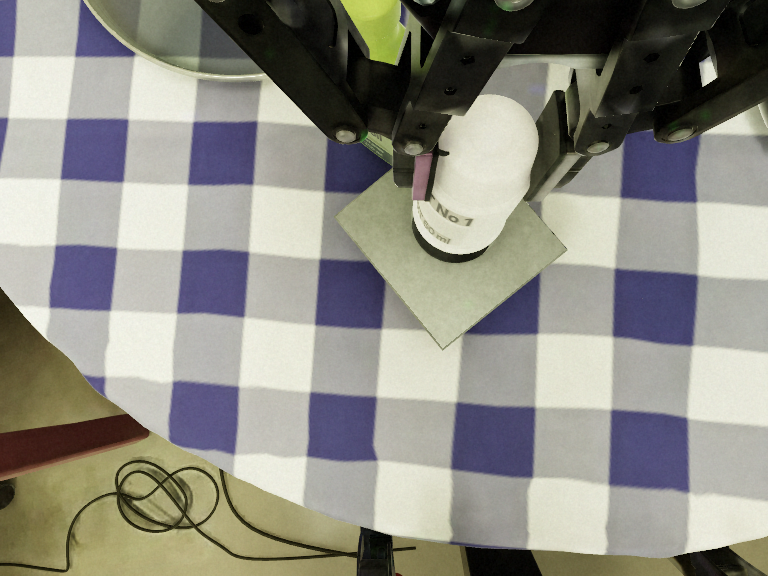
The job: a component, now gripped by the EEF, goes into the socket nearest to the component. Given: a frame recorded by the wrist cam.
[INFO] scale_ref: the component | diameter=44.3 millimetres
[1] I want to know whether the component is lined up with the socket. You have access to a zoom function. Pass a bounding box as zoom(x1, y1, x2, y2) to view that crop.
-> zoom(340, 80, 570, 310)
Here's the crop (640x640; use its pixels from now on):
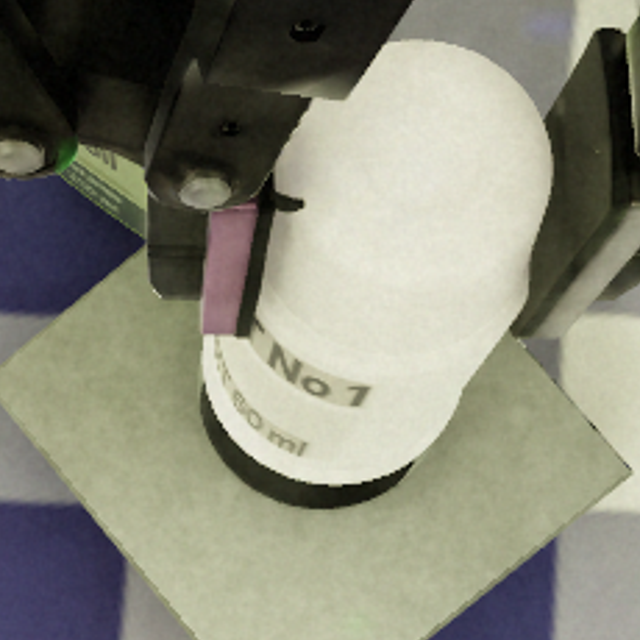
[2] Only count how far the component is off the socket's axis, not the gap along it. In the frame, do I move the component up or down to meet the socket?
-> down
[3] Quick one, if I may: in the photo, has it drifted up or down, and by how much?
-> Up, 1.9 mm
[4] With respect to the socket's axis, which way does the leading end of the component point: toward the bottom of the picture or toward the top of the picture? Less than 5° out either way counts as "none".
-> down
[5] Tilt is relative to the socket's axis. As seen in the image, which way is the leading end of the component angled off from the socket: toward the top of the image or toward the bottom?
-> bottom
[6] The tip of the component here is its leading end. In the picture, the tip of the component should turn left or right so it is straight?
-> right
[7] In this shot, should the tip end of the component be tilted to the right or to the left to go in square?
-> It should be tilted to the right.
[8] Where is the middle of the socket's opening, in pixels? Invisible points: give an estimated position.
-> (321, 386)
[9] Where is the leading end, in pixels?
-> (332, 358)
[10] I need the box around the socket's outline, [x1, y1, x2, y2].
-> [198, 263, 448, 509]
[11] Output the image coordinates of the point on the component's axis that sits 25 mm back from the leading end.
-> (356, 303)
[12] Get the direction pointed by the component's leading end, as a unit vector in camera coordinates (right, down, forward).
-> [0.03, 0.15, 0.99]
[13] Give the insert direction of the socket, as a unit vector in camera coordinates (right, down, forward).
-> [0.08, 0.04, 1.00]
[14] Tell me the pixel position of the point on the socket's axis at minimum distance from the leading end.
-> (328, 370)
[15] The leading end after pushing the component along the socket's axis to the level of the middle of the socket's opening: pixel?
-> (325, 375)
